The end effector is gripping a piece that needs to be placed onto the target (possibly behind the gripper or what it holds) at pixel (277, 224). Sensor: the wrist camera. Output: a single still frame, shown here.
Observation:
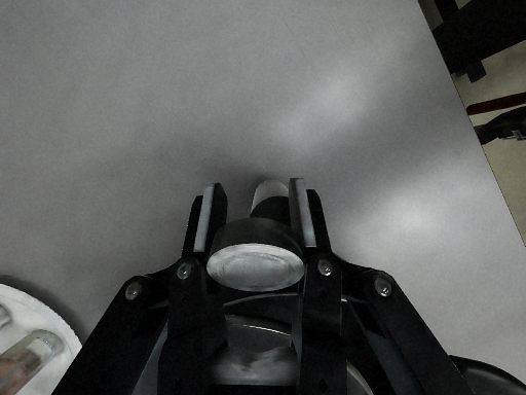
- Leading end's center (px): (256, 246)
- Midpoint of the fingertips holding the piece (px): (256, 186)
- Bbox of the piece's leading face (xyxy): [213, 217, 299, 266]
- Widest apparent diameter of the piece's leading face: 86 px
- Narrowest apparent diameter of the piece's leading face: 49 px
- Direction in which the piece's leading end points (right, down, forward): [0.02, -0.66, 0.75]
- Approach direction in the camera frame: [0.01, -0.23, 0.97]
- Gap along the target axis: 34.7 mm
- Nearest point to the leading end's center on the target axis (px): (283, 252)
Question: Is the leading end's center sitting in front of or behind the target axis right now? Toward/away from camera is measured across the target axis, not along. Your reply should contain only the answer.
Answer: In front
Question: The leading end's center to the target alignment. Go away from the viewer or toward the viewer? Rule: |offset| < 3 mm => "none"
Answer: Away
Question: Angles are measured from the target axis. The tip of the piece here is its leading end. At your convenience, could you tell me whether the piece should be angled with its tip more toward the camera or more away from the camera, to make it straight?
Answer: Away
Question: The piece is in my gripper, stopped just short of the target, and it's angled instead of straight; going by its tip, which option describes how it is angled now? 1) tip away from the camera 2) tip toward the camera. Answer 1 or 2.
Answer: 2
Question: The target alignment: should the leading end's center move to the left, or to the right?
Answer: Right
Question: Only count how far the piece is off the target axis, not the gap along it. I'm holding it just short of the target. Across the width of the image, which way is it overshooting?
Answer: To the left.
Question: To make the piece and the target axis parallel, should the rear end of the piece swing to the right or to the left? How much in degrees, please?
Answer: Right, 3°
